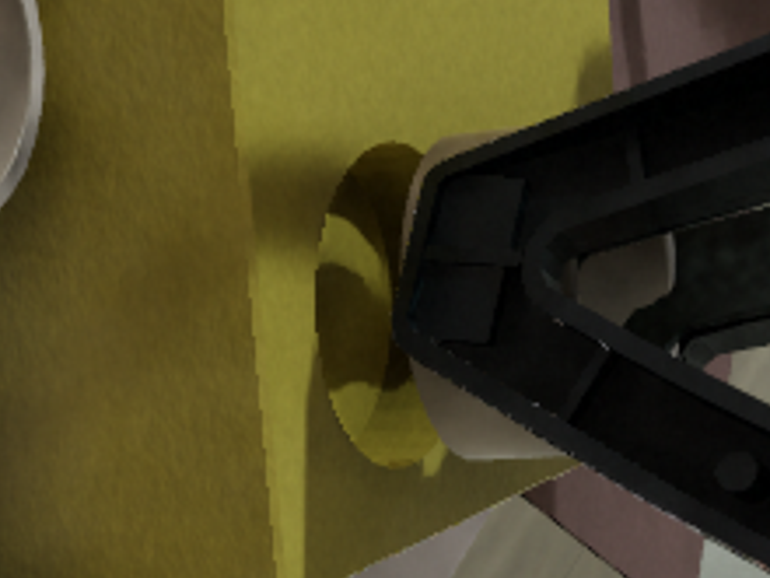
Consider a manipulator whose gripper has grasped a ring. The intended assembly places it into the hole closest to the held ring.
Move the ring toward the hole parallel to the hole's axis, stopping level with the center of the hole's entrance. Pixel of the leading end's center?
(393, 299)

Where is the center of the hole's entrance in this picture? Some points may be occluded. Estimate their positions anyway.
(398, 305)

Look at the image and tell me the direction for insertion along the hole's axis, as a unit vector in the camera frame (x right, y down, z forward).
[-0.82, -0.03, 0.57]

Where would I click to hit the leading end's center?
(466, 297)

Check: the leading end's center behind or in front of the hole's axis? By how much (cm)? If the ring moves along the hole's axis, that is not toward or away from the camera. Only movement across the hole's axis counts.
In front, 0.09 cm

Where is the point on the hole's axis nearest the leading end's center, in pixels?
(471, 303)

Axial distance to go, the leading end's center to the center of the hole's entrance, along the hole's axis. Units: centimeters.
0.66 cm

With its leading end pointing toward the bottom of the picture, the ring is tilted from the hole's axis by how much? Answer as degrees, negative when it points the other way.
3

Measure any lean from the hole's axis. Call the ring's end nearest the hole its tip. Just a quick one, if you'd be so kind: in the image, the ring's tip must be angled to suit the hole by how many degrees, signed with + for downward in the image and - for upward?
-3°

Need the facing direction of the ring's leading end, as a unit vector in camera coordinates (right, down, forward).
[-0.86, 0.03, 0.51]

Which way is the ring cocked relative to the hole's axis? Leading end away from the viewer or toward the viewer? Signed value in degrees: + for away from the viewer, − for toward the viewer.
-5

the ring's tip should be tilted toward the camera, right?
no
